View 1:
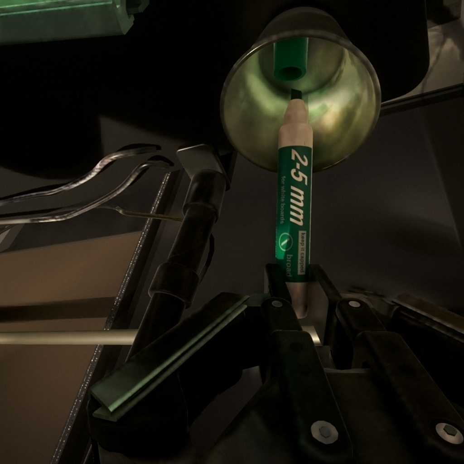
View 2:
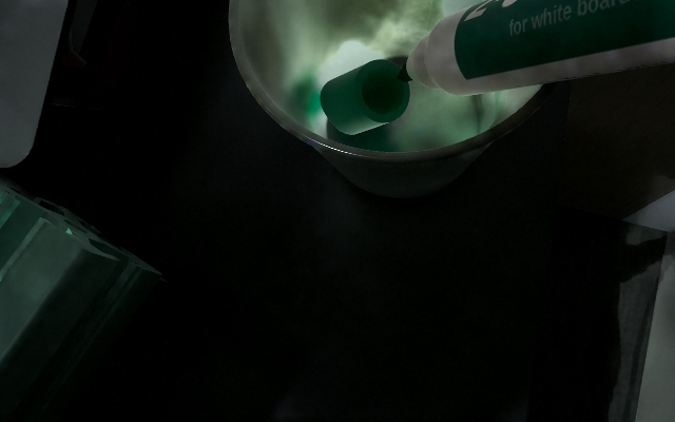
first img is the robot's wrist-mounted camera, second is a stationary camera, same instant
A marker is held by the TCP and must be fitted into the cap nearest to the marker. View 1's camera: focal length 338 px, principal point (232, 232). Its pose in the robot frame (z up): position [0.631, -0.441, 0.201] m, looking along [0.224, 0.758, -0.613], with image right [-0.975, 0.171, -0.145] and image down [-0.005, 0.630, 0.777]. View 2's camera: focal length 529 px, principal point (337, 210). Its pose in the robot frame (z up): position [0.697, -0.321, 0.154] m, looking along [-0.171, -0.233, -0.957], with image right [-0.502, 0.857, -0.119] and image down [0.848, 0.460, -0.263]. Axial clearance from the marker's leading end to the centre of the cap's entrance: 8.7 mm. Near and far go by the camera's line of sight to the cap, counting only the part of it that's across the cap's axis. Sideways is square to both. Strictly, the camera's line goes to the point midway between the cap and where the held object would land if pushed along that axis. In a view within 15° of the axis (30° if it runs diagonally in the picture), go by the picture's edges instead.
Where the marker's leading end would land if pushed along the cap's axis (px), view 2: (386, 79)
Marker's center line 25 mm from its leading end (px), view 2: (469, 55)
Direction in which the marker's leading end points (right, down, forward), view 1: [0.03, -1.00, 0.01]
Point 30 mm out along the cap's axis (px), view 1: (289, 131)
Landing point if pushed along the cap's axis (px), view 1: (295, 72)
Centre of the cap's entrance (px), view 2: (383, 91)
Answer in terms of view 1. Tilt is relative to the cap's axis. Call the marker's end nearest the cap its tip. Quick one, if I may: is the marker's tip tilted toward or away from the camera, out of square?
Toward
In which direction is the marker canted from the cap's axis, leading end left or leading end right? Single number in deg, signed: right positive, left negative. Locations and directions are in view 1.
1
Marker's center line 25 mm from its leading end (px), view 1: (294, 138)
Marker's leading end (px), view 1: (295, 88)
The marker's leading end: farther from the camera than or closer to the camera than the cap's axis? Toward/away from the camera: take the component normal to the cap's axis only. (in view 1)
Closer
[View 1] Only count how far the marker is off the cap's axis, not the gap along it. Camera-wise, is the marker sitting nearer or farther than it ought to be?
nearer
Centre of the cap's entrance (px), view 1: (289, 73)
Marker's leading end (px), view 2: (402, 73)
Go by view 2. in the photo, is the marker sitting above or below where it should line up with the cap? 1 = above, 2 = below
1
